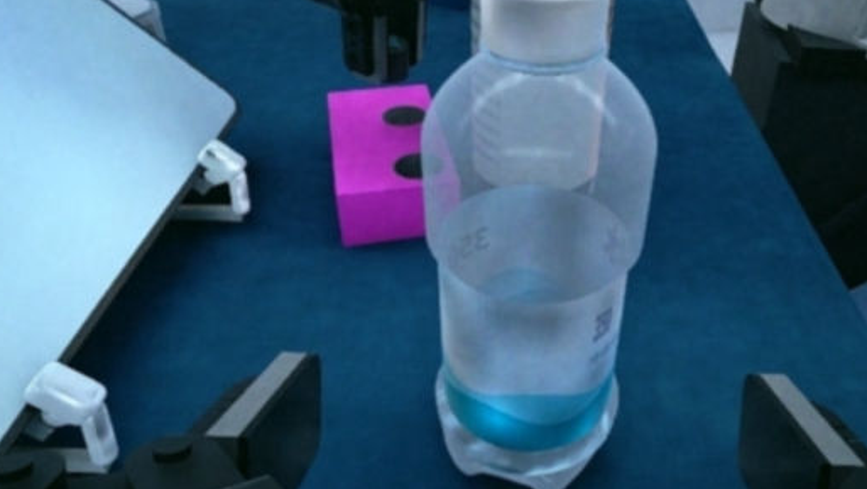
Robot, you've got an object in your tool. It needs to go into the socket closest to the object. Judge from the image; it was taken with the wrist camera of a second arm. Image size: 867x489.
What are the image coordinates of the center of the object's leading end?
(387, 74)

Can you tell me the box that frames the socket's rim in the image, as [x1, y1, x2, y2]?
[383, 106, 425, 125]

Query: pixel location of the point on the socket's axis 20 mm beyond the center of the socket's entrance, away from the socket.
(402, 82)

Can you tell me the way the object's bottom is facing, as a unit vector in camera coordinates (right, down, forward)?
[-0.09, 0.81, 0.58]

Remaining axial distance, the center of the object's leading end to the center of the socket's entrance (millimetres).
24.0 mm

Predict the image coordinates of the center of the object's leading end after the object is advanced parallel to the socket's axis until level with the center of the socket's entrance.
(391, 114)

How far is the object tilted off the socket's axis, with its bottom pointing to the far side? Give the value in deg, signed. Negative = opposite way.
3

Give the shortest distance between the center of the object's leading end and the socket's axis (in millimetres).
7.7
